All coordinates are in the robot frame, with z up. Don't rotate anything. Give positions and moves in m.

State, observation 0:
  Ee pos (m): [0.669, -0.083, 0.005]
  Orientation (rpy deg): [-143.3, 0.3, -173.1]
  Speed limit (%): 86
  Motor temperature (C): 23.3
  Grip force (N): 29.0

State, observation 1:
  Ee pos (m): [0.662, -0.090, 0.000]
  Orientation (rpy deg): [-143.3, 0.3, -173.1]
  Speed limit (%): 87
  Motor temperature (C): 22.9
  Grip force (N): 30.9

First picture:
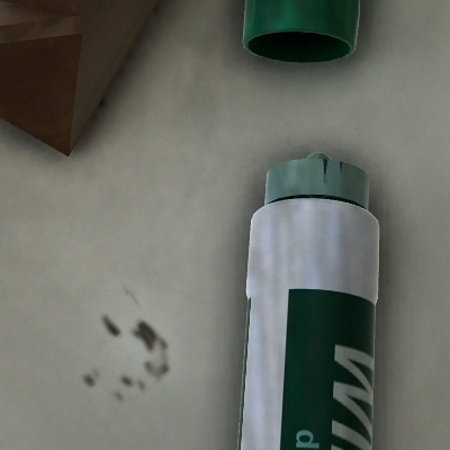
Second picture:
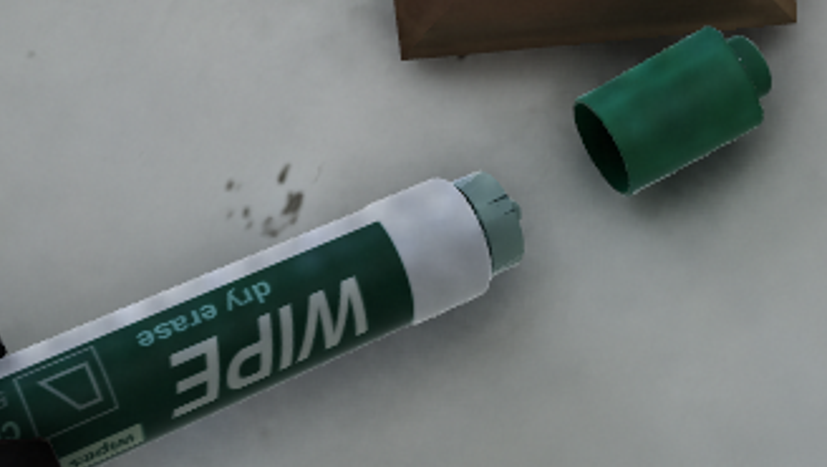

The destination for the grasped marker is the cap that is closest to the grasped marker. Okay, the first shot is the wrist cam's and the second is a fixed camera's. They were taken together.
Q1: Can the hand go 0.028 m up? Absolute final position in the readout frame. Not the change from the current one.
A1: [0.662, -0.090, 0.028]
